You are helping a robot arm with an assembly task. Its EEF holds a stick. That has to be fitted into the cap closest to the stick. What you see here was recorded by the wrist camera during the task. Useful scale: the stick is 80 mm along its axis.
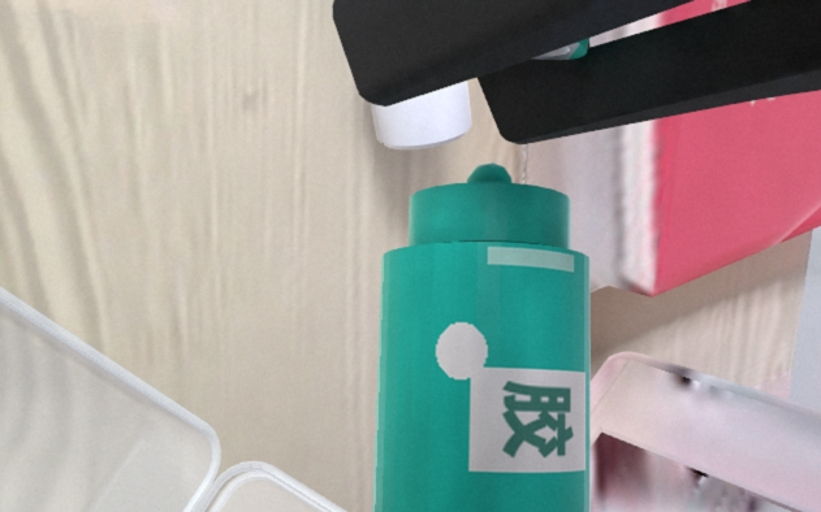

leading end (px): (489,163)
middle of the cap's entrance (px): (484,36)
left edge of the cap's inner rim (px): (399,21)
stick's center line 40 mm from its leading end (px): (485,495)
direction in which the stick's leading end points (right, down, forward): [0.02, -0.99, 0.16]
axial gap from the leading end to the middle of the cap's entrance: 15.2 mm
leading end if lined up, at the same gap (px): (461,158)
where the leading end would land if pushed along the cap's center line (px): (513,41)
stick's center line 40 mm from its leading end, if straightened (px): (430,473)

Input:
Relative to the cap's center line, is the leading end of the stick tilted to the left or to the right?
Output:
left

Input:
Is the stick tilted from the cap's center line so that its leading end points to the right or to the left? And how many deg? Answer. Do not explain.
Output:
left, 10 deg

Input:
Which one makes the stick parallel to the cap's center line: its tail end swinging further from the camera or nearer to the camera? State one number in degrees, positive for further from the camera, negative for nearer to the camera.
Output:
13

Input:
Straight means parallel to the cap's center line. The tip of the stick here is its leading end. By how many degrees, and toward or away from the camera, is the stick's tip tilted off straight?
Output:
13 degrees, away from the camera.

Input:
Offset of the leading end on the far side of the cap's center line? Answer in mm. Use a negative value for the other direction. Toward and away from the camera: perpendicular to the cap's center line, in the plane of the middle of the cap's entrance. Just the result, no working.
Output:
-0.2

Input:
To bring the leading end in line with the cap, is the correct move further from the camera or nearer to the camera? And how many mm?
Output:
further, 0.2 mm
